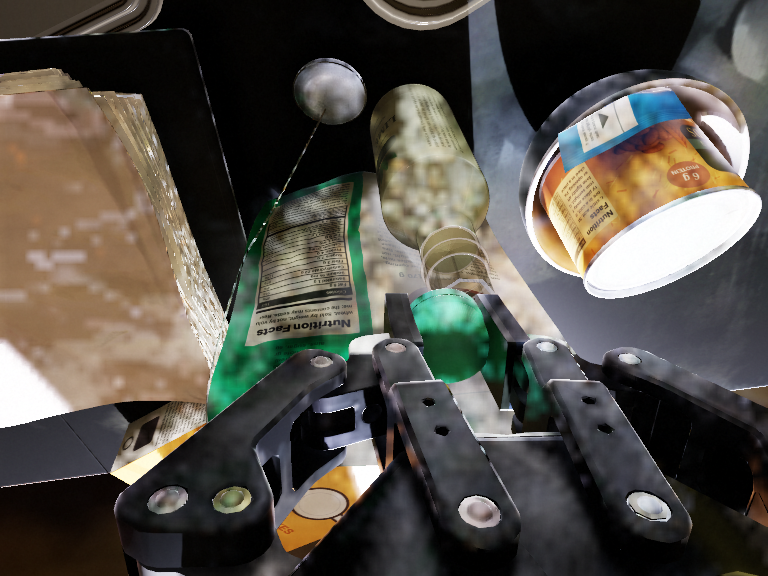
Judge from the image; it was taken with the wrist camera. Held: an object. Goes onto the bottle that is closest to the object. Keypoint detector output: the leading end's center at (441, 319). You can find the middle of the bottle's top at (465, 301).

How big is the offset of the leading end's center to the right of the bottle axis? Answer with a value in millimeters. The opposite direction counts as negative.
-9.2

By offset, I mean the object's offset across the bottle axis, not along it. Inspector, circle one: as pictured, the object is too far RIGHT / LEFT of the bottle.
Left

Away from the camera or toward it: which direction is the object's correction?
Away from the camera.

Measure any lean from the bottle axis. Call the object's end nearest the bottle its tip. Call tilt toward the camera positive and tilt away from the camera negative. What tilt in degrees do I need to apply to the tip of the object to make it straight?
+5°

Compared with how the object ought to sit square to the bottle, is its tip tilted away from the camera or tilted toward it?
Away from the camera

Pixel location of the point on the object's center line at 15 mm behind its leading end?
(449, 349)

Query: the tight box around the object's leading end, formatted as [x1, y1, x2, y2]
[403, 288, 479, 348]

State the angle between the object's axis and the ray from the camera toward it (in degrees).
39°

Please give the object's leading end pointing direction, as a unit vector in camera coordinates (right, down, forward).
[-0.06, -0.56, 0.83]

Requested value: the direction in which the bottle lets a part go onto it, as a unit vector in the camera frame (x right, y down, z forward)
[-0.08, -0.63, 0.77]

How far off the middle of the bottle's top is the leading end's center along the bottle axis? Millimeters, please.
9.5 mm

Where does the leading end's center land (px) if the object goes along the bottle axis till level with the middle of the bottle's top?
(437, 300)

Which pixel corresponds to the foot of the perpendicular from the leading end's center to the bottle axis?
(470, 319)
